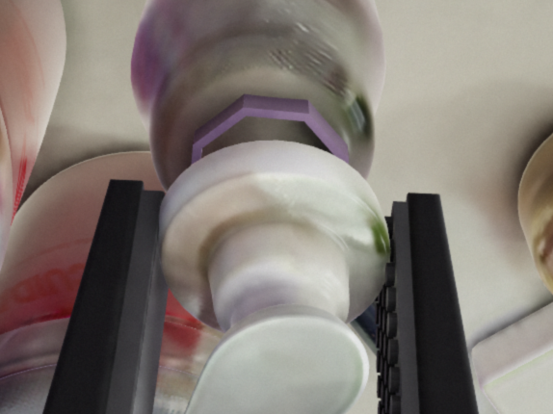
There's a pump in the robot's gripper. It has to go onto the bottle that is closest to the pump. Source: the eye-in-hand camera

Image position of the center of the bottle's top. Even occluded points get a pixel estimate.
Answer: (267, 180)

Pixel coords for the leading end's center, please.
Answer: (270, 226)

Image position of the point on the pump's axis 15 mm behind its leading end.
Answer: (272, 304)

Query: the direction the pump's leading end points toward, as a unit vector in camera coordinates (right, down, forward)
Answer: [-0.06, -0.60, 0.80]

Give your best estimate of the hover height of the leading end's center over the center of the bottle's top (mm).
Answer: 23.4 mm

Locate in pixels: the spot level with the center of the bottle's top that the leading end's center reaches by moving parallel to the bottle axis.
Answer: (269, 149)

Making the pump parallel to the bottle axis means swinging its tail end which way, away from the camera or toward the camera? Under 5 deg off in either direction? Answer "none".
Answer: Toward

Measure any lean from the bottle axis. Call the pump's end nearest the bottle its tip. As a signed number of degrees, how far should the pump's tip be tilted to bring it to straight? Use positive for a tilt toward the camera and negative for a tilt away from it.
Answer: -11°

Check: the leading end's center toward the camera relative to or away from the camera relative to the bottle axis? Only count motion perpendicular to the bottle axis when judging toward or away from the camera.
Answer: Toward

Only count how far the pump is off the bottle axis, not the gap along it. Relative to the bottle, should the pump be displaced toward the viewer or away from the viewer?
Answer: Away from the viewer
